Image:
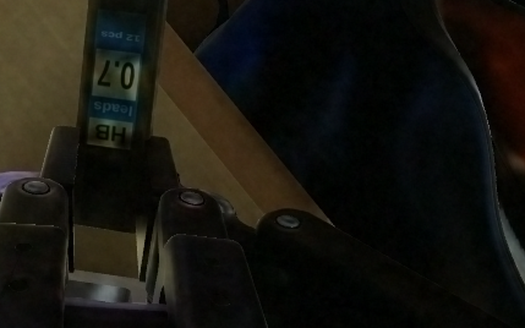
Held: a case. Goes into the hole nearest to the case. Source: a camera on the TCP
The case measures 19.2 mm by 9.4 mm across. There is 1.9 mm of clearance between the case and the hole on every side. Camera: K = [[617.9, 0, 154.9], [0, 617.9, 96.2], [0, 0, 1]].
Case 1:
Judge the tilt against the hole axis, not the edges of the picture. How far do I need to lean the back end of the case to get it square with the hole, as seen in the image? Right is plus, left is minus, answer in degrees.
5°
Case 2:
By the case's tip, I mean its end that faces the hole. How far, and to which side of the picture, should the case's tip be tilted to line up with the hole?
5° to the left
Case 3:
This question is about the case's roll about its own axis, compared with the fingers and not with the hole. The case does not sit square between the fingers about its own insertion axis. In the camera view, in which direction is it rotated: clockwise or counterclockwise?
Clockwise
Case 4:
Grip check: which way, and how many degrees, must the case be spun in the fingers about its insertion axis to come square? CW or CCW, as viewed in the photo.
CCW 12°
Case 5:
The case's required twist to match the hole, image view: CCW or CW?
CCW
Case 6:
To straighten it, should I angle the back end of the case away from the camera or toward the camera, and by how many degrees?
Away from the camera, 2 degrees
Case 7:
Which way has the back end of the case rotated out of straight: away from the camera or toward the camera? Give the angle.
Toward the camera, 2°
